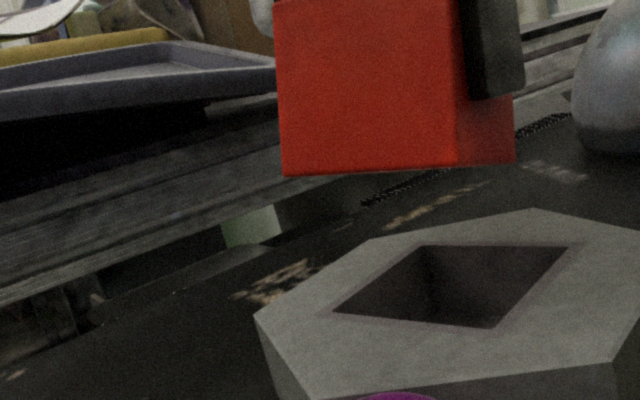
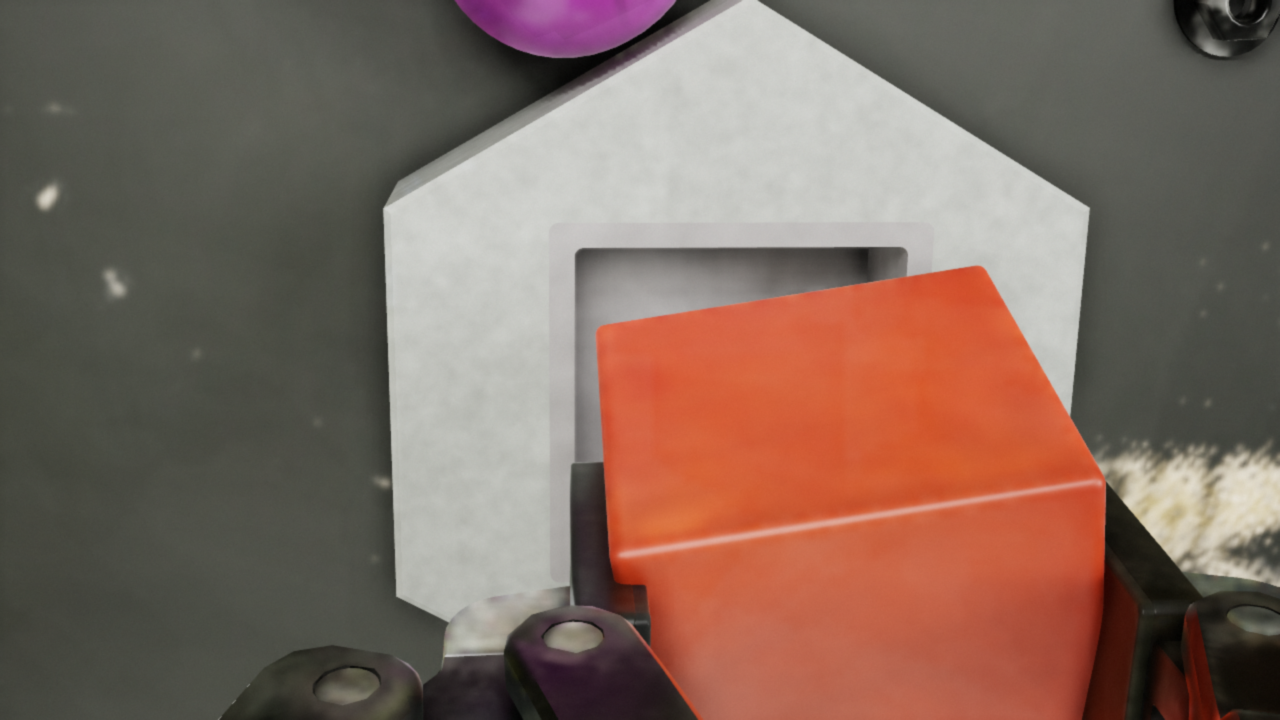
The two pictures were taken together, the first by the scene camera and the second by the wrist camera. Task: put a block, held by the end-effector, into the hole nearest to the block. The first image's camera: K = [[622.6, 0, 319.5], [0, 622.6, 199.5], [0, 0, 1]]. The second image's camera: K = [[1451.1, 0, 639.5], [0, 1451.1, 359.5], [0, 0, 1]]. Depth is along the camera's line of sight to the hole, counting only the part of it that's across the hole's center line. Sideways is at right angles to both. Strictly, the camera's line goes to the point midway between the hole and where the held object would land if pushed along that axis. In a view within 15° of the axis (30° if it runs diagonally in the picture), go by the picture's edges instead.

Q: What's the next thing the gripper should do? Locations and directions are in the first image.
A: Tilt the block's rear end 9.9° left and 12.3° toward the camera, pivoting on its leading end. Twist it 10.4° clockwise, as seen from its rear end. Shift the block 5.4 mm right and 1.5 mm away from the camera. Then slide it straight in.
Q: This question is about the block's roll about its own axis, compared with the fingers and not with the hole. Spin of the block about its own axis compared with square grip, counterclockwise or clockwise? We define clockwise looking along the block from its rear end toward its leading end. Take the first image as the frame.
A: Counterclockwise
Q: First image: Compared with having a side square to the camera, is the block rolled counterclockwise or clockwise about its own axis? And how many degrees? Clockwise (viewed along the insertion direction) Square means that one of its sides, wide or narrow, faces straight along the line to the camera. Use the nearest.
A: 25.0° clockwise
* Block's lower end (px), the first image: (403, 170)
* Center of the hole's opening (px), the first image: (450, 279)
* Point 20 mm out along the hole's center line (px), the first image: (434, 211)
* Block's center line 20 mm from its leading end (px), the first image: (399, 94)
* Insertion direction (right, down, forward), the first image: [0.26, 0.94, 0.21]
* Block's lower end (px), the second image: (805, 449)
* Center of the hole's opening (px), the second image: (738, 406)
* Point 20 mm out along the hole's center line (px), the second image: (760, 449)
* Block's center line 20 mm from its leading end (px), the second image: (832, 548)
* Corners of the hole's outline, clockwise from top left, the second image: (574, 247), (908, 246), (889, 553), (574, 559)
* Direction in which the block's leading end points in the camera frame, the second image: [-0.06, -0.51, 0.86]
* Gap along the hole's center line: 33.1 mm
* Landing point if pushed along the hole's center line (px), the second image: (762, 378)
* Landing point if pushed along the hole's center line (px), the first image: (431, 285)
